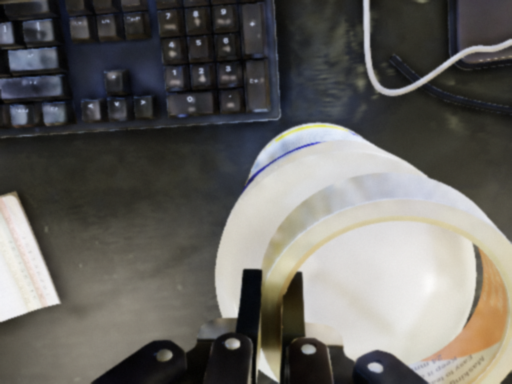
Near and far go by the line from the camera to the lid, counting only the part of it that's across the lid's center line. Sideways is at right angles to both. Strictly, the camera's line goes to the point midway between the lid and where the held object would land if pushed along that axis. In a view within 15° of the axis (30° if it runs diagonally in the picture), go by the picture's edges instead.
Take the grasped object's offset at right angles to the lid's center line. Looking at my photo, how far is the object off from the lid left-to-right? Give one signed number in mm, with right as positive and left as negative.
+13.0 mm
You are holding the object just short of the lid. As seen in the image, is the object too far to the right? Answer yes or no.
Yes
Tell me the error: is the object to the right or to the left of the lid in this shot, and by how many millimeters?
To the right, 13.0 millimeters
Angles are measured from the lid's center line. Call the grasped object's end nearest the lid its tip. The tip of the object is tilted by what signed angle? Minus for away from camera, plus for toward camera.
+11°
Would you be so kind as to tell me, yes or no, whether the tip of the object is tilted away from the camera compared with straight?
No
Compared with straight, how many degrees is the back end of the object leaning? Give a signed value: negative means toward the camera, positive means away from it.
+11°
